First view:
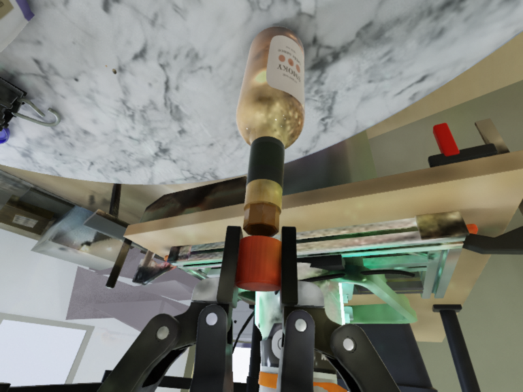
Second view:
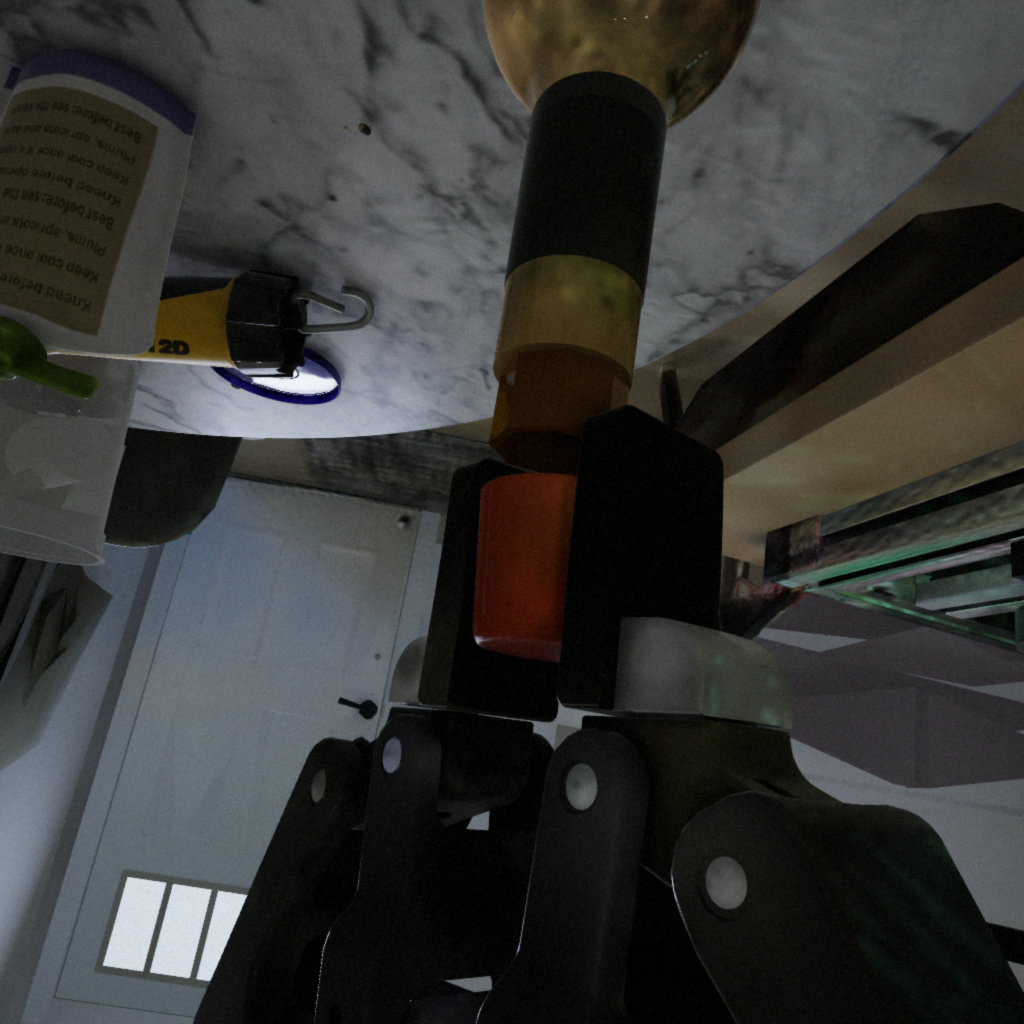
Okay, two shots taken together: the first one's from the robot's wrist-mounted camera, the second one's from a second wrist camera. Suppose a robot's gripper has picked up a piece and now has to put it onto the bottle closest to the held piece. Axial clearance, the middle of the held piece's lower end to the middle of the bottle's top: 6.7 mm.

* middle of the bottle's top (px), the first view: [261, 230]
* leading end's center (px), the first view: [261, 244]
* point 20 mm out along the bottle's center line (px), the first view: [257, 268]
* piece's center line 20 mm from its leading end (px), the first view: [258, 284]
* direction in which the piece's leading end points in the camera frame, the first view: [0.07, -0.85, 0.53]
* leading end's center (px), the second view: [563, 500]
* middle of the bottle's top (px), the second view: [555, 452]
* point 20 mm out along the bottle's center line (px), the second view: [535, 589]
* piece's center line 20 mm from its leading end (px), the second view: [546, 641]
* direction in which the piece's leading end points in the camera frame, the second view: [0.13, -0.95, 0.29]
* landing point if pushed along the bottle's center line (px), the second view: [569, 457]
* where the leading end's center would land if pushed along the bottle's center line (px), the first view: [262, 232]
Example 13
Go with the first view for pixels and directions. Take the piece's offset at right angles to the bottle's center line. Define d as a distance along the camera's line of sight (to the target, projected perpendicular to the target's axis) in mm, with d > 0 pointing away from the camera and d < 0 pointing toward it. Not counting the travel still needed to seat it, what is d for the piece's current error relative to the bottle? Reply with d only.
2
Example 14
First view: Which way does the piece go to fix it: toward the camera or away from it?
Toward the camera, 2 mm.
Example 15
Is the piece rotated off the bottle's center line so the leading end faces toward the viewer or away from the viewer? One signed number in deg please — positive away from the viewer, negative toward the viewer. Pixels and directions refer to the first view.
-1
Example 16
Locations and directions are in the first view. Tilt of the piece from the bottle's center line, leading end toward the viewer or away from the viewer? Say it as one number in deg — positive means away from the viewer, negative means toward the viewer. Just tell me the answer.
-1
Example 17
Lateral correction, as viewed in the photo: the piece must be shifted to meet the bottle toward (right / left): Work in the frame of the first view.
Left
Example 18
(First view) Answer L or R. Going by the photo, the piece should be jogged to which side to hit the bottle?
L
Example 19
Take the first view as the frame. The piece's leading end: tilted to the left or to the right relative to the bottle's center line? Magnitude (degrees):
0°
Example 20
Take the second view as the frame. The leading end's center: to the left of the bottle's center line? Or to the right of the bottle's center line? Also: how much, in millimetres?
right, 2 mm
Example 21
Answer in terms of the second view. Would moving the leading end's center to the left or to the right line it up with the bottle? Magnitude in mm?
left, 2 mm
